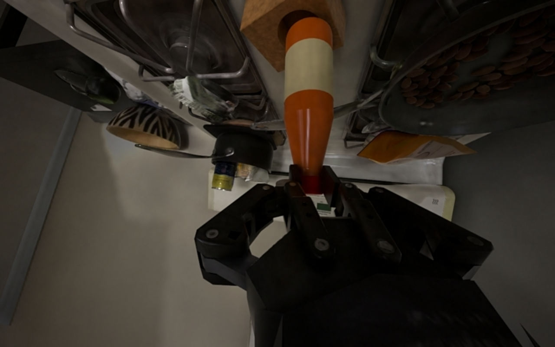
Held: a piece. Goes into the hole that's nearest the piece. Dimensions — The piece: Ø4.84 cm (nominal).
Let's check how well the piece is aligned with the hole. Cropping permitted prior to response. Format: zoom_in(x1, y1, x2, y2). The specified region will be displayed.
zoom_in(200, 0, 470, 270)
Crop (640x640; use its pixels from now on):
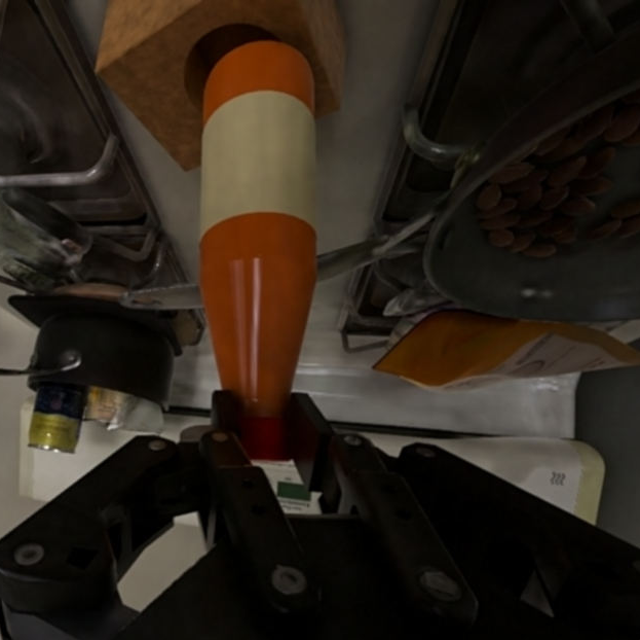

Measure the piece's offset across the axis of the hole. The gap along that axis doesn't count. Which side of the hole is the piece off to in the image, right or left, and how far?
Right, 9.1 mm

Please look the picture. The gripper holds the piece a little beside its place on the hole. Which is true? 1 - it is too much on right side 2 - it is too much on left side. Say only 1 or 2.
1

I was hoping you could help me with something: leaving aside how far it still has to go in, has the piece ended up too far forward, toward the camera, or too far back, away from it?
forward

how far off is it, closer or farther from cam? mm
closer, 1.1 mm

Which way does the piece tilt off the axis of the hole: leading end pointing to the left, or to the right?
Left

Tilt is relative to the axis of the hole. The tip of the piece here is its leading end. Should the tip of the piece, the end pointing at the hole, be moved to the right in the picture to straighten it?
Yes

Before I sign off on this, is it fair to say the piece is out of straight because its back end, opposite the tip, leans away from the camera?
Yes

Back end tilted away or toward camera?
away

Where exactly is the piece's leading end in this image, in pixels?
(257, 89)

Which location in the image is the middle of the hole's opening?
(238, 82)

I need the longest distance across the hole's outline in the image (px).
111 px

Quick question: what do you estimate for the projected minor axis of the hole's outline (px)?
104 px

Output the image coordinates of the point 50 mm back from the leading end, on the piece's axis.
(257, 192)

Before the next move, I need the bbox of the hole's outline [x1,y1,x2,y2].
[183, 23, 294, 127]

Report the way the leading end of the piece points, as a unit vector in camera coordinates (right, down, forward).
[0.03, -0.99, 0.14]

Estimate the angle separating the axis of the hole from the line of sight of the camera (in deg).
43°

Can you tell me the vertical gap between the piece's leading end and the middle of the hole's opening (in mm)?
4.0 mm

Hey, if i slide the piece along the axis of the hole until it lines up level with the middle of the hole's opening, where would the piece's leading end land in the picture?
(258, 81)
